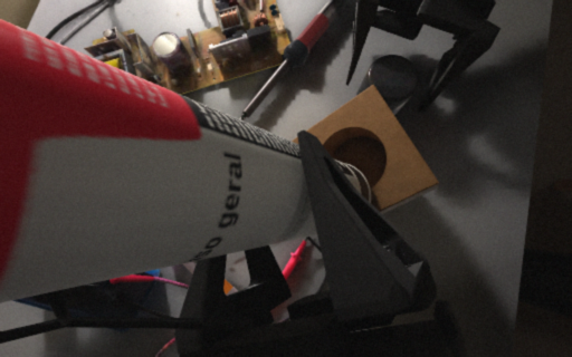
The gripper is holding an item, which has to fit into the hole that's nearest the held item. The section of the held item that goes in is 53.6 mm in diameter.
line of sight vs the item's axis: 21°
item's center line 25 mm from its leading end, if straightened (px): [326, 194]
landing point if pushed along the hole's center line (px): [338, 196]
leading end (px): [337, 196]
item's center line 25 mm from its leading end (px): [324, 194]

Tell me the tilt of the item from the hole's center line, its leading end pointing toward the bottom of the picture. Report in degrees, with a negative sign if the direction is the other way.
-1

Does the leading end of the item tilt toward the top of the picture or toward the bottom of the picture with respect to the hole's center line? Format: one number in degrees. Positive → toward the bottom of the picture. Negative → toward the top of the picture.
-1
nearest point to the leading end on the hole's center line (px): [349, 160]
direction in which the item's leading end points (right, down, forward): [0.53, 0.09, 0.84]

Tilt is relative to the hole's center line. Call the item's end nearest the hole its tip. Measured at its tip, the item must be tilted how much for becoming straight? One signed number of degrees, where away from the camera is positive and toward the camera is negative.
+3°

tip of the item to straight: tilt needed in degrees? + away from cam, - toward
+3°

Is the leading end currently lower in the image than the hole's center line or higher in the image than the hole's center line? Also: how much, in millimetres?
30 mm lower
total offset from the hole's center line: 30 mm
